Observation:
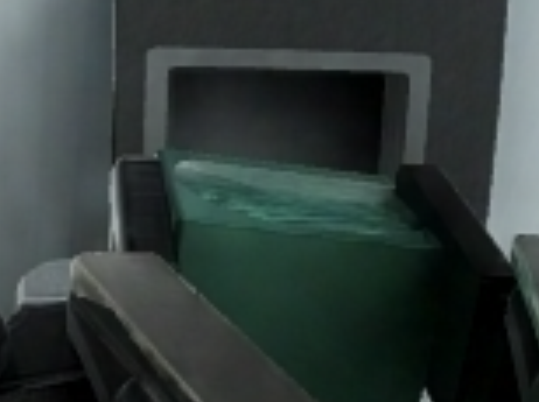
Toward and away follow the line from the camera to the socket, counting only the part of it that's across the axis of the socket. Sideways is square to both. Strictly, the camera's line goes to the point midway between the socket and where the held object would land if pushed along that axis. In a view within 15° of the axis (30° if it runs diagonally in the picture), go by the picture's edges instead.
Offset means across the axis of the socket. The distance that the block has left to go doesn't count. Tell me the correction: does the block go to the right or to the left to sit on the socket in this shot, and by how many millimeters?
To the right, 10 millimeters

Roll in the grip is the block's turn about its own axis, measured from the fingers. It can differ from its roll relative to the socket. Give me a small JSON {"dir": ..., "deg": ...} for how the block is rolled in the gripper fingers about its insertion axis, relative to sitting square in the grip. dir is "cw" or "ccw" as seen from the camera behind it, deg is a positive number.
{"dir": "cw", "deg": 6}

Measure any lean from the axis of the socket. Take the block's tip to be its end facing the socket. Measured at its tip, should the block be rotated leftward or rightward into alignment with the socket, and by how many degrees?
Rightward, 2°

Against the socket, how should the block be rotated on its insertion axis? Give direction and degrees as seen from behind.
Anticlockwise 7°

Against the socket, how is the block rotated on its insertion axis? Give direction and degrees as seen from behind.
Clockwise 7°

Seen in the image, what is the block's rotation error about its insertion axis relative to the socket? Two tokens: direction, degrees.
clockwise 7

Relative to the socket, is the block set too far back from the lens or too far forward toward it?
Too far back from the lens, 3 mm.
